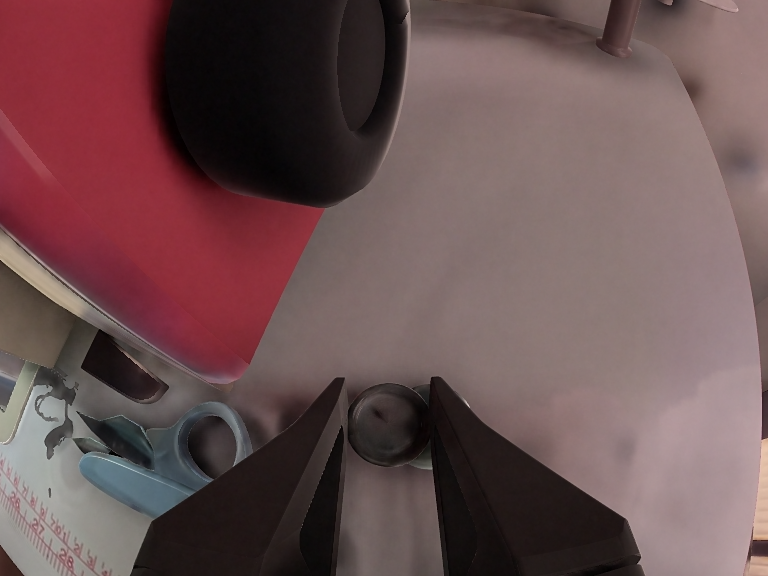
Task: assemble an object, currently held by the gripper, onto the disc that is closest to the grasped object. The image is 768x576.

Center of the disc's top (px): [430, 425]
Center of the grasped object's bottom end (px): [388, 425]
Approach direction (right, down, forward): [0.09, 0.49, 0.87]
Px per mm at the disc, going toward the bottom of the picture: 2.9
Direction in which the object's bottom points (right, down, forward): [0.02, 0.48, 0.87]

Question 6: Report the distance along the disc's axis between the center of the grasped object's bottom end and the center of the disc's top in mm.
Unclear when looking along the axis: probably 3 to 18 mm. A side view would settle it.
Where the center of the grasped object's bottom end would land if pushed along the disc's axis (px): [391, 429]
